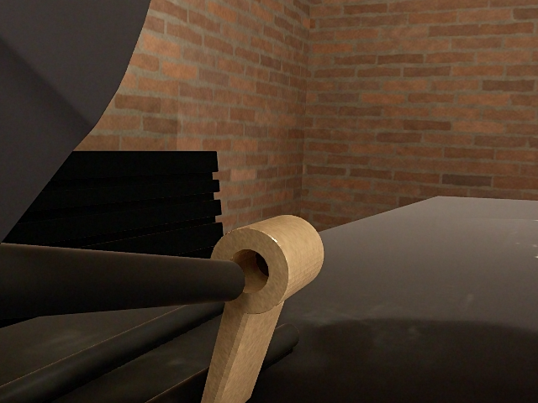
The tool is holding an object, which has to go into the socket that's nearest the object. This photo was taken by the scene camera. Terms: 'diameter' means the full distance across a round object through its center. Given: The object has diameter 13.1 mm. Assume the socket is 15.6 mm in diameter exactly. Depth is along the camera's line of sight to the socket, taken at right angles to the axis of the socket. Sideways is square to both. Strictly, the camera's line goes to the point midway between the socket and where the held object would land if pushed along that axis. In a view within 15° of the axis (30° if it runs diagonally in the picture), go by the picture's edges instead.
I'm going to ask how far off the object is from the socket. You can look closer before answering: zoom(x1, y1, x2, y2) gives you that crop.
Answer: zoom(150, 190, 310, 350)
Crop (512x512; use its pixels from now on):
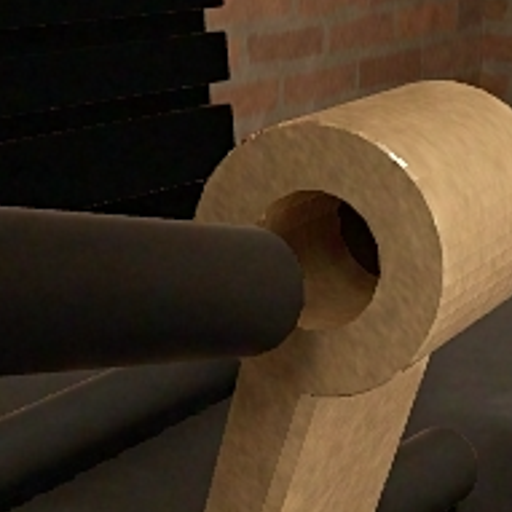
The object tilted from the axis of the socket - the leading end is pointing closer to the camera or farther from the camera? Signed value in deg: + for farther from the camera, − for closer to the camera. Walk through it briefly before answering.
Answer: Leading end at x=253, y=291
30 mm back along its center line: x=109, y=291
If it were straight, that would be at x=103, y=364
The difference has a component of 31.8 px closer to the camera
At about 9.7 px/mm, that's 31.8 / 9.7 = 3.3 mm
Its back end leans asin(3.3 / 30) = 6° that way, so its leading end points farther from the camera
So: 6
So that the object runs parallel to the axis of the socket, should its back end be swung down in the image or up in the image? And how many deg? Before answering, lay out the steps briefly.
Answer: Leading end at x=253, y=291
30 mm back along its center line: x=109, y=291
If it were straight, that would be at x=103, y=364
The difference has a component of 63.1 px up in the image
At about 11.43 px/mm, that's 63.1 / 11.43 = 5.5 mm
Its back end leans asin(5.5 / 30) = 11° that way, so its leading end points down in the image
So: Down, 11 deg
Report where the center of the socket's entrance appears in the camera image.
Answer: x=313, y=260
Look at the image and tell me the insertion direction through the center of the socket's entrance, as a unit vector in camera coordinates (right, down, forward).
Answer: [0.37, -0.09, 0.92]
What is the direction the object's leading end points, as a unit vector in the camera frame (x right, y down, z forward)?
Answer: [0.36, 0.13, 0.93]
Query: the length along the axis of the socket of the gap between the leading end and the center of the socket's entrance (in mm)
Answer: 14.6 mm
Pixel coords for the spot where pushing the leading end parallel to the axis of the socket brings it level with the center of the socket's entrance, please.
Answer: x=311, y=262
